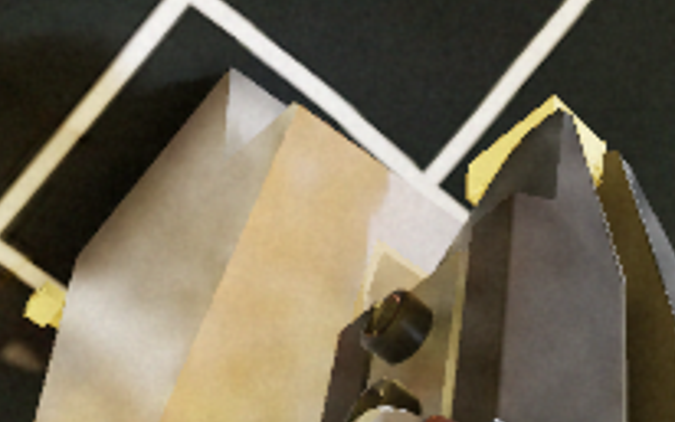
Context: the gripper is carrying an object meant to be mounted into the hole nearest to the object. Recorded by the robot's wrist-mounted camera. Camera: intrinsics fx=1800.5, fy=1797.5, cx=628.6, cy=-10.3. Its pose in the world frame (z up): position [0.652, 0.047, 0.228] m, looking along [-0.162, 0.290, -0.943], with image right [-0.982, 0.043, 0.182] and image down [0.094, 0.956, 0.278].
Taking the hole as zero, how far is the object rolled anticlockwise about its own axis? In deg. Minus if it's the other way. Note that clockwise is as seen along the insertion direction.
-1
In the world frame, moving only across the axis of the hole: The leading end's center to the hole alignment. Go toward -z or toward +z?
+z
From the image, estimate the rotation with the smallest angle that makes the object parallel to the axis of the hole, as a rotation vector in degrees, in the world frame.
[-10, 14, 5]
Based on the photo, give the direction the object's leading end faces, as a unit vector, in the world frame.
[0.76, 0.62, -0.20]
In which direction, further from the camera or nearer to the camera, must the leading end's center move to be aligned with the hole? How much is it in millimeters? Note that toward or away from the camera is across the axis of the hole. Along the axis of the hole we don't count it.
1 mm further
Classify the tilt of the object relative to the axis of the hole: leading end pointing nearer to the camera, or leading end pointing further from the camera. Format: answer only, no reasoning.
Nearer
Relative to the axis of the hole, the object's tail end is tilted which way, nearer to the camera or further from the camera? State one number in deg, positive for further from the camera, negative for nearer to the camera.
+18
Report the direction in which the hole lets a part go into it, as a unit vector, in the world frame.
[0.61, 0.62, -0.48]
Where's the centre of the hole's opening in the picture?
(407, 311)
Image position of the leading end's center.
(494, 209)
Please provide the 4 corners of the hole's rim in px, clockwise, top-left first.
(382, 250), (454, 301), (432, 374), (357, 322)
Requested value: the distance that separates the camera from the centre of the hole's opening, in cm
19.4 cm
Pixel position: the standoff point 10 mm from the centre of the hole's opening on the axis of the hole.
(466, 270)
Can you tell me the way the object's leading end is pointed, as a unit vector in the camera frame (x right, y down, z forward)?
[-0.75, 0.61, 0.24]
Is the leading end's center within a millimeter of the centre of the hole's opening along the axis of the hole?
No
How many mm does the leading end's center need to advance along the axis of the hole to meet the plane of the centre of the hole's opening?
18 mm
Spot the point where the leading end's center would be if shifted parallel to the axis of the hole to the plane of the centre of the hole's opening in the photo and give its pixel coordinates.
(386, 287)
